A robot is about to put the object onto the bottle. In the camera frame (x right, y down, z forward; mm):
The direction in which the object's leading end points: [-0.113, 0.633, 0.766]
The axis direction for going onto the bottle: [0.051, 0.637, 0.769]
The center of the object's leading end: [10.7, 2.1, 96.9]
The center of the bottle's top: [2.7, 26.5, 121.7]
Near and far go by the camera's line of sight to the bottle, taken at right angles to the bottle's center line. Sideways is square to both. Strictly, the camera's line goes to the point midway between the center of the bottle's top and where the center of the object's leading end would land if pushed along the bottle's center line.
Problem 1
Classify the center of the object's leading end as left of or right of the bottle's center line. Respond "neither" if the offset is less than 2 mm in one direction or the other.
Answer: Right
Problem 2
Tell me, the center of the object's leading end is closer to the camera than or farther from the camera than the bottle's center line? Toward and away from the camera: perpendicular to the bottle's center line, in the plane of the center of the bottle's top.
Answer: Farther
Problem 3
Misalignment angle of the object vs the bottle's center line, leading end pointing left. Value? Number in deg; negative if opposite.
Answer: 9.4
